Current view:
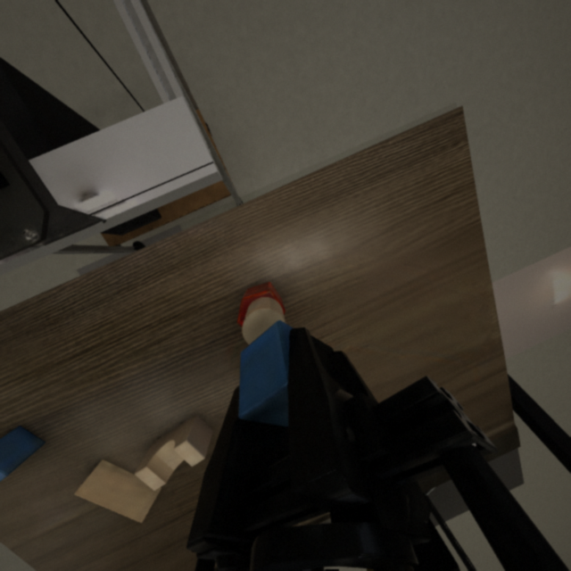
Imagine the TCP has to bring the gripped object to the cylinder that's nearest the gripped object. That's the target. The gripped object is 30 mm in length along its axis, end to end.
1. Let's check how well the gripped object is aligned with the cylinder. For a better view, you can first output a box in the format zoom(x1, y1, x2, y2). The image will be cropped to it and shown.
zoom(190, 280, 340, 430)
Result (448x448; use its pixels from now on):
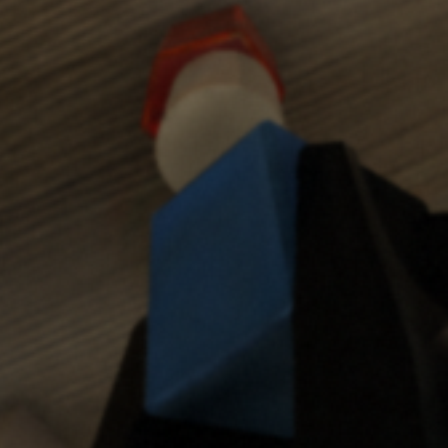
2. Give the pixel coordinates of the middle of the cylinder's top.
(223, 149)
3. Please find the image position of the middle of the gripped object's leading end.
(265, 196)
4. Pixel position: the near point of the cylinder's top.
(219, 84)
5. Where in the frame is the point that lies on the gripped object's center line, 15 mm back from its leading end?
(279, 278)
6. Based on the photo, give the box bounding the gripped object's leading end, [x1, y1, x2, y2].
[147, 113, 377, 261]
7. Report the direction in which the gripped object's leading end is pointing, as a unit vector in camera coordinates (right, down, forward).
[-0.17, -0.57, 0.81]
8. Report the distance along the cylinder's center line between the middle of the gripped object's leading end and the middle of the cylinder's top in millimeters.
22.0 mm
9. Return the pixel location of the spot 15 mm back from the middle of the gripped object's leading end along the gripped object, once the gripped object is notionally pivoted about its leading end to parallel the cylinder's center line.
(272, 248)
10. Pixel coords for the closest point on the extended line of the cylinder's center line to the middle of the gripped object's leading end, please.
(222, 203)
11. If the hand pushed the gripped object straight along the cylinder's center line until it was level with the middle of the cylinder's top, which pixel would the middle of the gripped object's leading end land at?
(258, 144)
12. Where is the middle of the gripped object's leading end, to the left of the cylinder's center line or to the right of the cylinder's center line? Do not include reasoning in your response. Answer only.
right
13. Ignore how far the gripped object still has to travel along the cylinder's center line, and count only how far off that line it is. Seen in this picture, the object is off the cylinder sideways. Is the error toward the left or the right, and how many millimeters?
Toward the right, 7.7 mm
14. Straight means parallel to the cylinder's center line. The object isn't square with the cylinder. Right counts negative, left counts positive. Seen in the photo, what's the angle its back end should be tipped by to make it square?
3.7°
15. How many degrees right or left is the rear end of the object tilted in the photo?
3.7° right.
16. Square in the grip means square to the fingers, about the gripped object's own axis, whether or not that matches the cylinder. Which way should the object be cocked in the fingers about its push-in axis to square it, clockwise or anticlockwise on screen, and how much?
anticlockwise, 6.1°
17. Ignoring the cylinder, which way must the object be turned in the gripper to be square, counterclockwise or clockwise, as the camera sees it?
It must be turned counterclockwise in the gripper.
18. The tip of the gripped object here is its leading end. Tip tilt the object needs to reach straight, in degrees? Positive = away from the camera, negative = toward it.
+24.1°
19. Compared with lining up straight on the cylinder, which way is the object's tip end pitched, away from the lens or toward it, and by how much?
Toward the lens, 24.1°
